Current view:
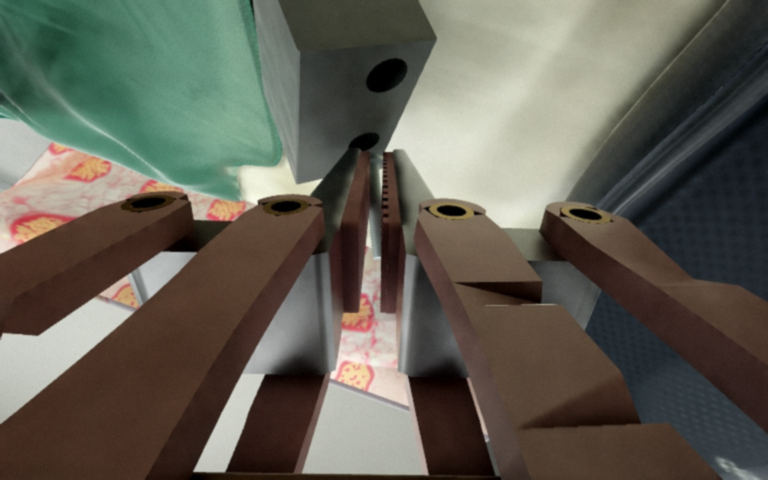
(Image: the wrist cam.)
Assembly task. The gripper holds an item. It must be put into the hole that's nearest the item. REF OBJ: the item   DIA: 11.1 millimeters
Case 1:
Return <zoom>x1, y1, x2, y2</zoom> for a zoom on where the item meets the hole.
<zoom>320, 100, 500, 280</zoom>
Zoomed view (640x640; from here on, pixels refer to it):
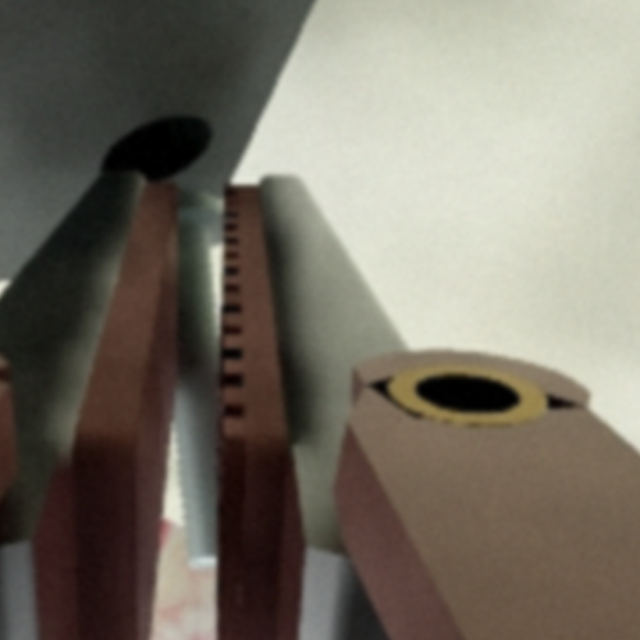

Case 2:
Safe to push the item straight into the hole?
Not yet. Tilt the item's tail end 14.6 degrees right, pivoting on its leading end. Move the item 2.4 mm towards the camera. Then slide it straight in.
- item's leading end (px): (176, 202)
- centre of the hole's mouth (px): (156, 152)
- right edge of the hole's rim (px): (212, 129)
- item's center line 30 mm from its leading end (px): (209, 487)
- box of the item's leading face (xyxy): [127, 178, 224, 224]
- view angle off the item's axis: 63.8 degrees
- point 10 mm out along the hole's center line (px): (192, 238)
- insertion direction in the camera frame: [-0.36, -0.91, 0.20]
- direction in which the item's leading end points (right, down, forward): [-0.12, -0.97, 0.20]
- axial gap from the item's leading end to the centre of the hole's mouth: 4.6 mm
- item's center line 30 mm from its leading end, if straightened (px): (285, 468)
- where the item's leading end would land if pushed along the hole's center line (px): (160, 163)
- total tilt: 14.6 degrees
